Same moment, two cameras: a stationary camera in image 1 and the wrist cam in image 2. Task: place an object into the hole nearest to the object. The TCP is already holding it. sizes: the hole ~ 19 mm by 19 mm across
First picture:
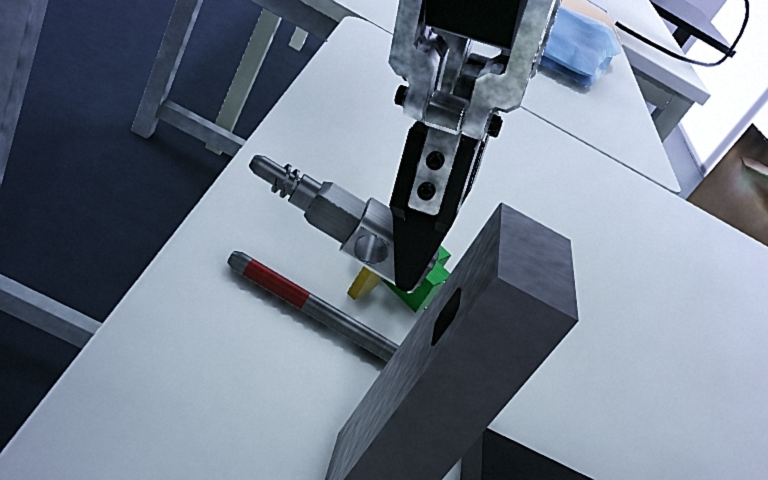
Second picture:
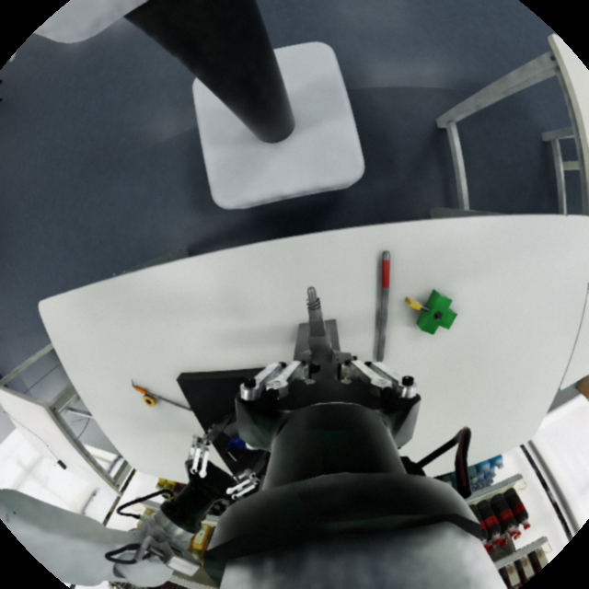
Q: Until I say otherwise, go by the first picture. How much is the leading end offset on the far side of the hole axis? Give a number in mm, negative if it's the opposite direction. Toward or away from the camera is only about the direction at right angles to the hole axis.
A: 9
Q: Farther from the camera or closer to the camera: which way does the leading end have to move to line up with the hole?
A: Closer
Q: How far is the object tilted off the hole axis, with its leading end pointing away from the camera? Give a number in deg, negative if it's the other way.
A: 2
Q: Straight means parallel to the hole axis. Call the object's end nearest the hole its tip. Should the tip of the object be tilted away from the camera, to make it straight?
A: No
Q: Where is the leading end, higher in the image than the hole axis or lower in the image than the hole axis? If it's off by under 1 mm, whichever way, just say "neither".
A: Higher
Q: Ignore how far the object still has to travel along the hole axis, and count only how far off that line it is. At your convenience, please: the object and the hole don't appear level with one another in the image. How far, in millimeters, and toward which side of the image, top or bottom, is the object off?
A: Toward the top, 11 mm
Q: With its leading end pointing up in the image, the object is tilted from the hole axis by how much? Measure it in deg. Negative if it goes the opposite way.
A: -3
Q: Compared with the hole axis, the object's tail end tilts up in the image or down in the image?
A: Up
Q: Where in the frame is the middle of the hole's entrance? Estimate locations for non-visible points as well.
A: [446, 315]
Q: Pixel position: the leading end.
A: [425, 267]
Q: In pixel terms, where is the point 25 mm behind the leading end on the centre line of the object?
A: [364, 229]
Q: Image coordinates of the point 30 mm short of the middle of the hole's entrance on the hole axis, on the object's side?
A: [368, 274]
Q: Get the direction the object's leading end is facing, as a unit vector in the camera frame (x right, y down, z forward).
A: [0.84, 0.52, 0.15]
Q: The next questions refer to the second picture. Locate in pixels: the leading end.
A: [322, 358]
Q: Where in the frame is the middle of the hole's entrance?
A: [310, 367]
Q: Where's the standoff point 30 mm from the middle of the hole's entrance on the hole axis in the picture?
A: [305, 340]
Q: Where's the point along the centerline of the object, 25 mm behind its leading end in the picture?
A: [318, 335]
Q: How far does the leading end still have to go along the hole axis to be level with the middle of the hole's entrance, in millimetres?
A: 12 mm
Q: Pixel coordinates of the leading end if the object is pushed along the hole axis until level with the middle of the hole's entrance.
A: [324, 369]
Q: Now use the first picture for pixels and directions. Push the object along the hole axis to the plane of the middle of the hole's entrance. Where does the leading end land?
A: [457, 283]
